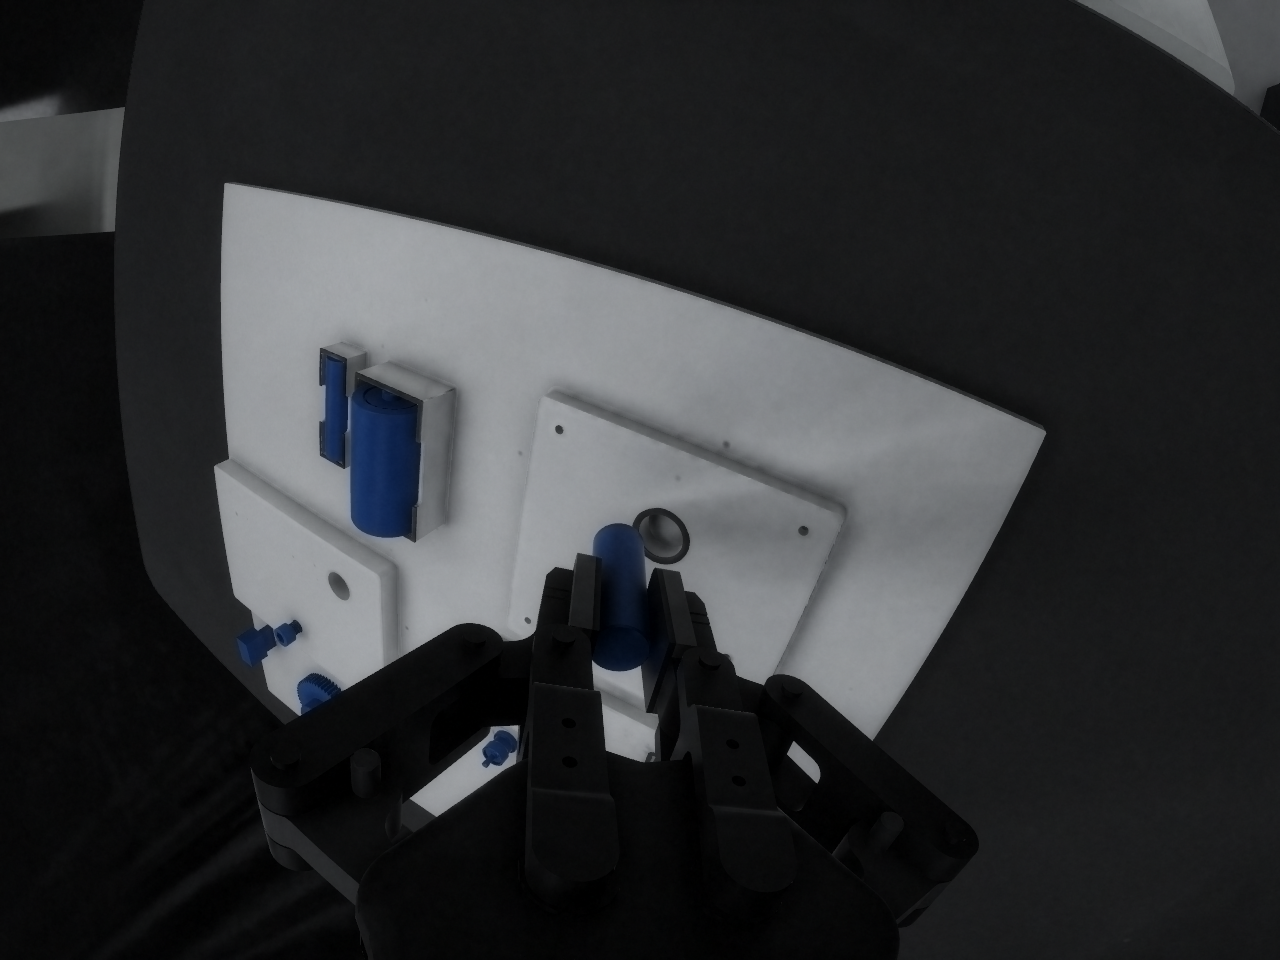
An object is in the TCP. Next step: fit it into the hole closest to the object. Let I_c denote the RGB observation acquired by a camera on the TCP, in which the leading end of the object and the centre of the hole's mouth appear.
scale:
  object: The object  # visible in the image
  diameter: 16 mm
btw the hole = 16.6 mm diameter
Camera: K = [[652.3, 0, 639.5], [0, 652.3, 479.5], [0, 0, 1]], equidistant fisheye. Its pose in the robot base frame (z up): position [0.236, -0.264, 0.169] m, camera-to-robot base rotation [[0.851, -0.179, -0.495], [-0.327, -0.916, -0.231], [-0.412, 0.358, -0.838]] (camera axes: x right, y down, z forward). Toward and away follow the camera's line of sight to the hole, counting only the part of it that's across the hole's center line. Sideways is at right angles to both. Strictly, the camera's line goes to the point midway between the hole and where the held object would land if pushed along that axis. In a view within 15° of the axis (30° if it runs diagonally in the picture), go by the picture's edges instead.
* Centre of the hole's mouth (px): (660, 536)
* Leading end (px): (618, 544)
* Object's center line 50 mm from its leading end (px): (619, 649)
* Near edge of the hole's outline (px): (674, 521)
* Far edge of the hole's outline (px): (646, 550)
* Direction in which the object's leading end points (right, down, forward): [-0.03, -0.45, 0.89]
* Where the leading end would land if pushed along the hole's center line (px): (648, 514)
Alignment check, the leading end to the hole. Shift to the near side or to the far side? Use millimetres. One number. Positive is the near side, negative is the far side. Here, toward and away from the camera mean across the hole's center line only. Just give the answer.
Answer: -3
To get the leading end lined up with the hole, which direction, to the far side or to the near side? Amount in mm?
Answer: Far side, 3 mm
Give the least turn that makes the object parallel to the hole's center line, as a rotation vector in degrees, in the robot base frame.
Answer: [-13, -23, 0]
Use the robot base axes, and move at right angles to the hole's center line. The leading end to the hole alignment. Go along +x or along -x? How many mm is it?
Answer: +x, 2 mm
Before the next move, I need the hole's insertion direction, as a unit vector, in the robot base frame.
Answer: [0.00, 0.00, -1.00]
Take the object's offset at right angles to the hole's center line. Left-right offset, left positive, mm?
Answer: 8 mm
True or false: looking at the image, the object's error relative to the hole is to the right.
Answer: False
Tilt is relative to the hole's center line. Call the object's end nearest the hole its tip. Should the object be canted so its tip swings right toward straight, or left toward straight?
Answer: Right
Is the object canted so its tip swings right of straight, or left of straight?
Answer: Left
